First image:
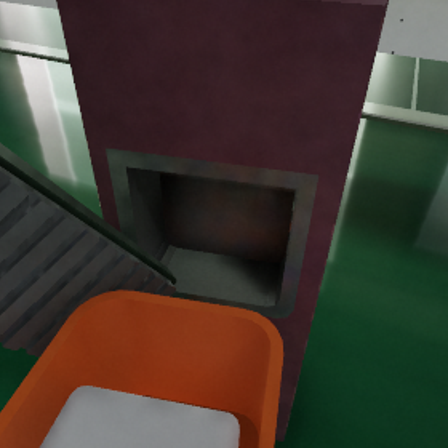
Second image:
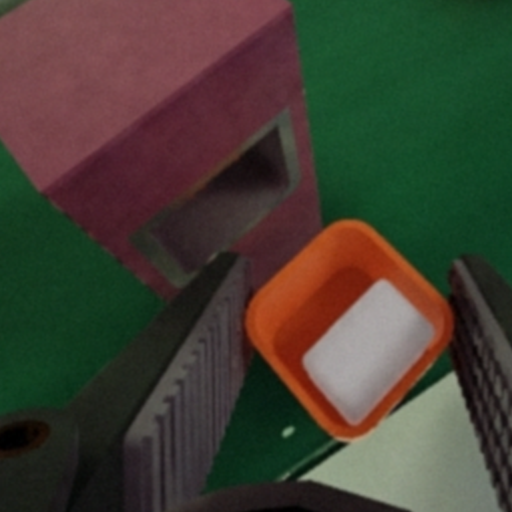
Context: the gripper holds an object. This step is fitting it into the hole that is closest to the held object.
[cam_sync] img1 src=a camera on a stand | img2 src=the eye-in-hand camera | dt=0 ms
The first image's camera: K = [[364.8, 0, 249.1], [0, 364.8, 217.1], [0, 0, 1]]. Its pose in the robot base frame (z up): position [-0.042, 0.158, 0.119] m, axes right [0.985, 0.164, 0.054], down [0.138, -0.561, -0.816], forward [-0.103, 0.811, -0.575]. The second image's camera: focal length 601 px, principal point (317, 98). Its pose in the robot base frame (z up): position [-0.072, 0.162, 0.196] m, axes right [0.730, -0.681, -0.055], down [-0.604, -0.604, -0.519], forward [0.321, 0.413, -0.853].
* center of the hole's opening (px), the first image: (209, 244)
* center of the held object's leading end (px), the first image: (191, 357)
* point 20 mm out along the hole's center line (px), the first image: (180, 316)
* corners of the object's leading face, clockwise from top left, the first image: (107, 286), (270, 313), (258, 413), (134, 389)
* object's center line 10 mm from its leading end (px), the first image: (174, 409)
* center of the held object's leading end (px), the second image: (299, 279)
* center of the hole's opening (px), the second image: (229, 206)
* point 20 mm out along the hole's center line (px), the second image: (288, 269)
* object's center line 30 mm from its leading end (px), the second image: (395, 384)
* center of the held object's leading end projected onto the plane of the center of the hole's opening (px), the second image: (243, 217)
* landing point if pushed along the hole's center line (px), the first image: (217, 281)
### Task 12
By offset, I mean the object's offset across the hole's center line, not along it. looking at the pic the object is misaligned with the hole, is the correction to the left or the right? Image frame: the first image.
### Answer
to the left
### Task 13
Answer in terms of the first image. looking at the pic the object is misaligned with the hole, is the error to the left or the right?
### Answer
to the right
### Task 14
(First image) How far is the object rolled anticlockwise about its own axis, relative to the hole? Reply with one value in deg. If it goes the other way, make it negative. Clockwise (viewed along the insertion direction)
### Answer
1
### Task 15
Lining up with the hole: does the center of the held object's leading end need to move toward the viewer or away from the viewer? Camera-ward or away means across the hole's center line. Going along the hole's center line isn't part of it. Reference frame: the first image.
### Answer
toward
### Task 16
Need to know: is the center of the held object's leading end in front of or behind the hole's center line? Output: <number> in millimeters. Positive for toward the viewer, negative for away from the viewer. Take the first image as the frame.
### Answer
-10
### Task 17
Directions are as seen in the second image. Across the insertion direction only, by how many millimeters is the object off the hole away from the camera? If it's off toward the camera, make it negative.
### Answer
+11 mm
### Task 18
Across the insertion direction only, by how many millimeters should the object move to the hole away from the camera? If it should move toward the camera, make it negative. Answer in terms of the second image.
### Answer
-11 mm
